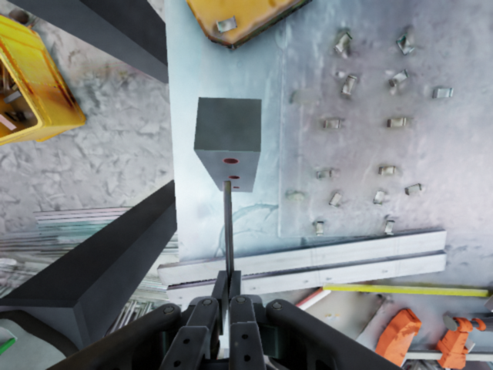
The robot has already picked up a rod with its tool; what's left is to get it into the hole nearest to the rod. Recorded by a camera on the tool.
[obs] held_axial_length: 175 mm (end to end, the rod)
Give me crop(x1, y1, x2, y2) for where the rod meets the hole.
crop(170, 160, 270, 260)
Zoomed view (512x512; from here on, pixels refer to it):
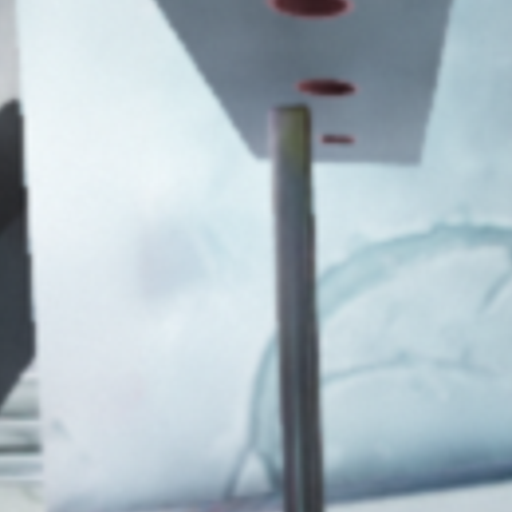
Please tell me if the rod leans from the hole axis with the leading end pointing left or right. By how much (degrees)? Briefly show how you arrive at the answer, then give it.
Leading end at (289, 105)
50 mm back along its center line: (302, 452)
If it were straight, that would be at (269, 474)
The difference has a component of 30.9 px right
At about 7.24 px/mm, that's 30.9 / 7.24 = 4.3 mm
Its rear end leans asin(4.3 / 50) = 5° that way, so its leading end points left
Final answer: 5° left
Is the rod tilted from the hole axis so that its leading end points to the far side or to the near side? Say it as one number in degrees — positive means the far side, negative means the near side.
-14
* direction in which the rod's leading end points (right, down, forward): [-0.03, -1.00, -0.03]
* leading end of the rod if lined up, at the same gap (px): (325, 108)
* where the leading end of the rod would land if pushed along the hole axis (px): (290, 85)
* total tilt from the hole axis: 15°
